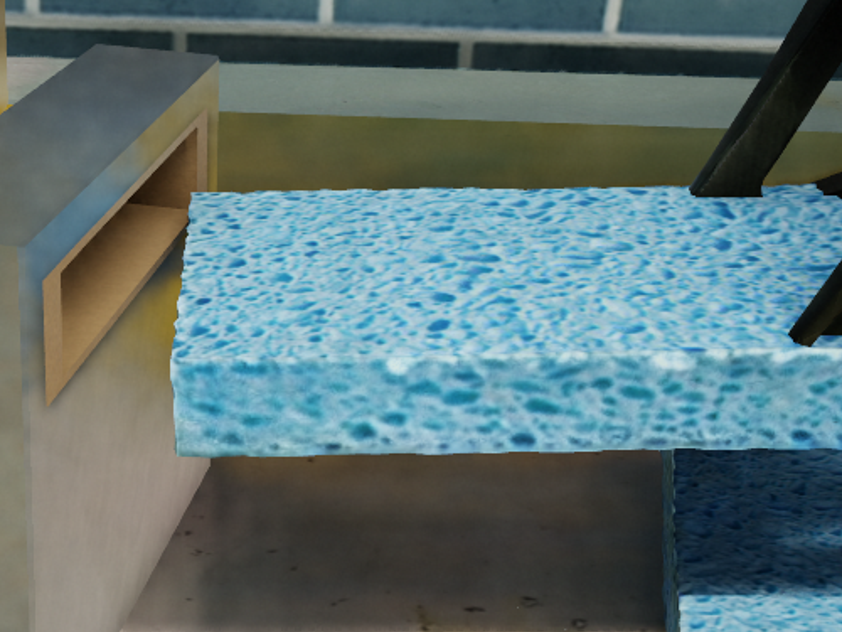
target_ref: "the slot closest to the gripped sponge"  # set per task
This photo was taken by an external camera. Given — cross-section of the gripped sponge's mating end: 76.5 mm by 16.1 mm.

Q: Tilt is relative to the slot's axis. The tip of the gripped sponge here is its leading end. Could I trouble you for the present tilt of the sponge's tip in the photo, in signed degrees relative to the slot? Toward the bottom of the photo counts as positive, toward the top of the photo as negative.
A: +7.3°

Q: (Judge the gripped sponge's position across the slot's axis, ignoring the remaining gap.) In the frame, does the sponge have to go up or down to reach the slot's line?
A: It has to go up in the frame.

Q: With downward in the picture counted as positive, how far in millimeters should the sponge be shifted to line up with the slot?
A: -11.1 mm

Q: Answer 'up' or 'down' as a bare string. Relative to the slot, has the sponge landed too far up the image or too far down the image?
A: down

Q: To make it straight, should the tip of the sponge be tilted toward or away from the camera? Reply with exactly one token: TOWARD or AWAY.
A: AWAY
